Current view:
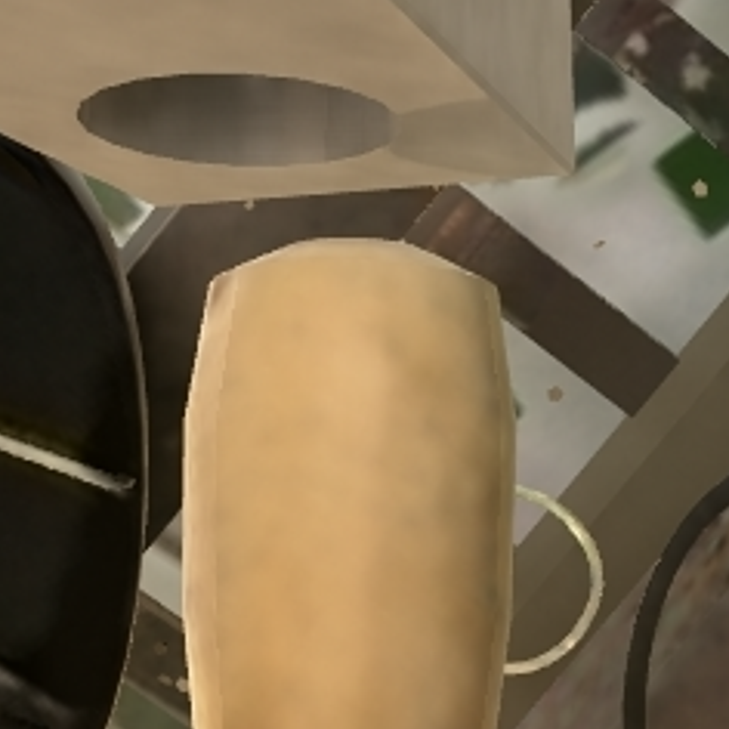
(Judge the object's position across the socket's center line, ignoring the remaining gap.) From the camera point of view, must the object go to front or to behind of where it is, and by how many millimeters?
To behind, 3 mm

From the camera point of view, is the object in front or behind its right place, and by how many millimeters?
In front, 3 mm

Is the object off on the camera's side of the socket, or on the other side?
the camera's side

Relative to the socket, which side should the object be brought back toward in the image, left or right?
Left
